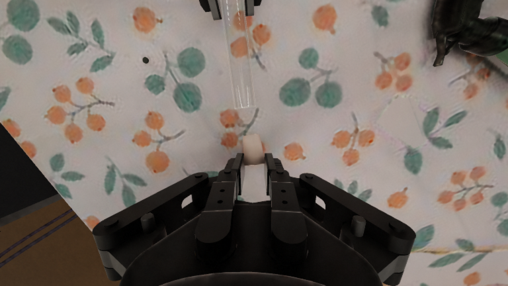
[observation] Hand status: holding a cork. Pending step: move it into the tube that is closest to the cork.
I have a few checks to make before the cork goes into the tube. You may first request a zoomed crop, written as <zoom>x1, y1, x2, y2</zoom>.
<zoom>190, 100, 290, 200</zoom>
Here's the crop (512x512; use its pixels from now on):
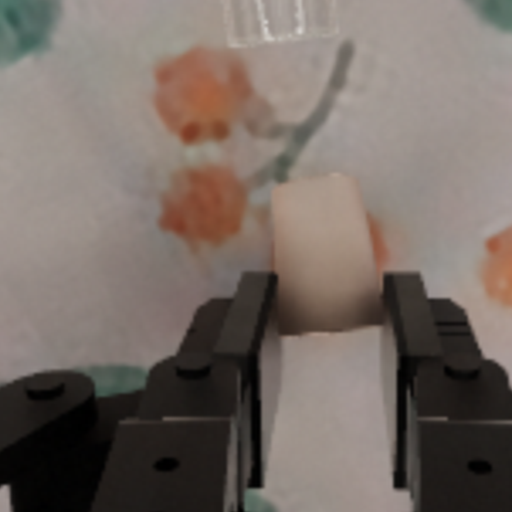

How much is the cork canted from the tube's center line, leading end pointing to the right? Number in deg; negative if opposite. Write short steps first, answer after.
Leading end at (315, 183)
20 mm back along its center line: (328, 293)
If it were straight, that would be at (328, 289)
The difference has a component of 0.3 px to the left
At about 5.49 px/mm, that's 0.3 / 5.49 = 0.1 mm
Its back end leans asin(0.1 / 20) = 0° that way
Final answer: 0

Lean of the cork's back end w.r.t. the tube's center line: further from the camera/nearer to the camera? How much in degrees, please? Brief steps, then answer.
If it were straight, the cork would be seen about 98° from end-on
It's seen about 79° from end-on
Its back end leans 98 - 79 = 19° nearer to the camera, so its leading end points further from the camera
Final answer: 19° nearer

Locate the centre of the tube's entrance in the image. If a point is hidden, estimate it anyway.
(283, 41)

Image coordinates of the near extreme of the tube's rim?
(283, 39)

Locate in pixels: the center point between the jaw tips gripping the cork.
(331, 337)

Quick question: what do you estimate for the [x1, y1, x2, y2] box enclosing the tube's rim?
[235, 35, 331, 46]

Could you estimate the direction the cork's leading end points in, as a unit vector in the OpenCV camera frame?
[-0.12, -0.98, 0.14]

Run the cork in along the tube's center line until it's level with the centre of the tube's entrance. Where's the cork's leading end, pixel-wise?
(298, 39)

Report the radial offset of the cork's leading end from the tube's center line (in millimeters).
2.6

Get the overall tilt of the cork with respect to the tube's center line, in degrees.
19
